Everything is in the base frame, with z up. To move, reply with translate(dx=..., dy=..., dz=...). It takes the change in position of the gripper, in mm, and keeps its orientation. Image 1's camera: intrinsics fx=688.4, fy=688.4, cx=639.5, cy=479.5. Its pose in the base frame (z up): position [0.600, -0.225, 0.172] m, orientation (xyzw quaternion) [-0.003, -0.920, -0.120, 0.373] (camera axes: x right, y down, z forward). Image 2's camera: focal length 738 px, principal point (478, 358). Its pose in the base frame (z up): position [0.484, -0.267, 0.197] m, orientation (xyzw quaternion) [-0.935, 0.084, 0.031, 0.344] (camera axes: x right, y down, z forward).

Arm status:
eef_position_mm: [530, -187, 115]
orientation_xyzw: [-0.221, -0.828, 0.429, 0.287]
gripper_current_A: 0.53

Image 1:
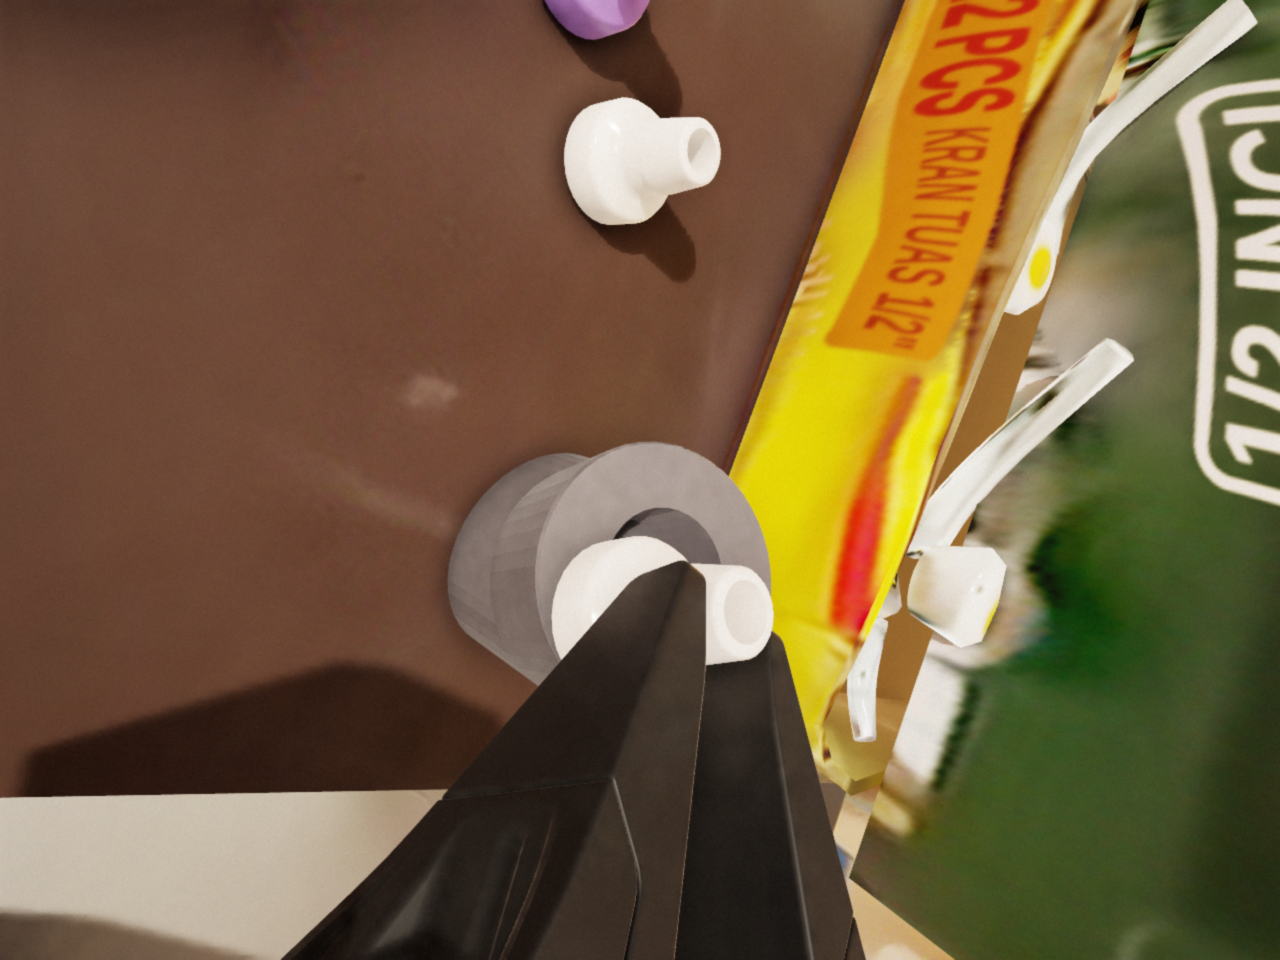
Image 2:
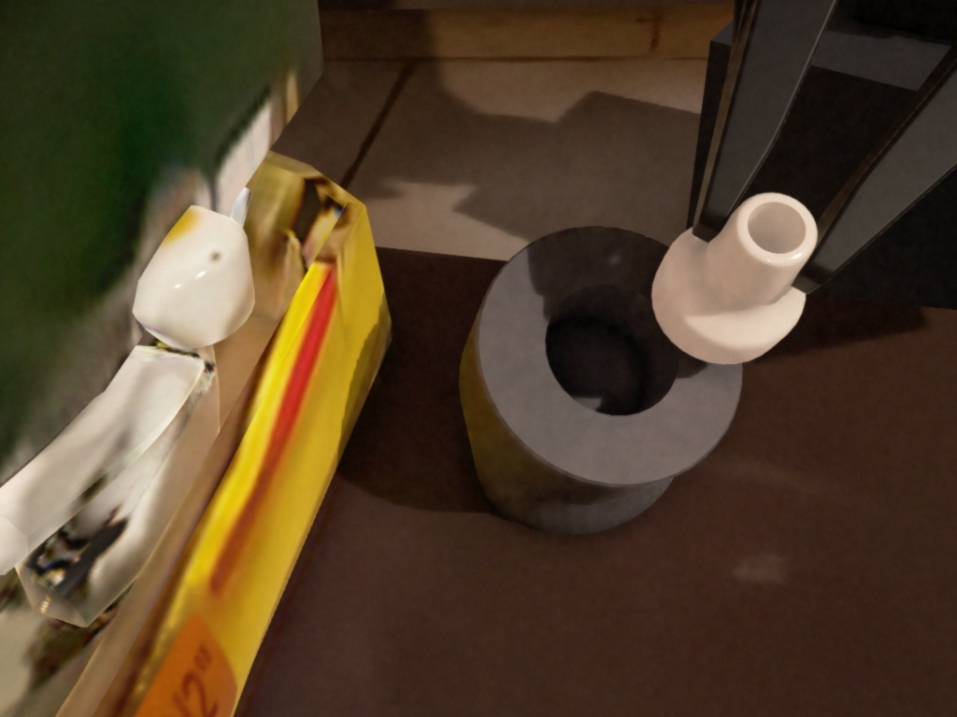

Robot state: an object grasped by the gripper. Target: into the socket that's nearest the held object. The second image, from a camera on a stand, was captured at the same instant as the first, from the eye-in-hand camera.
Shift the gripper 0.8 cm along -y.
translate(dx=0, dy=-8, dz=0)
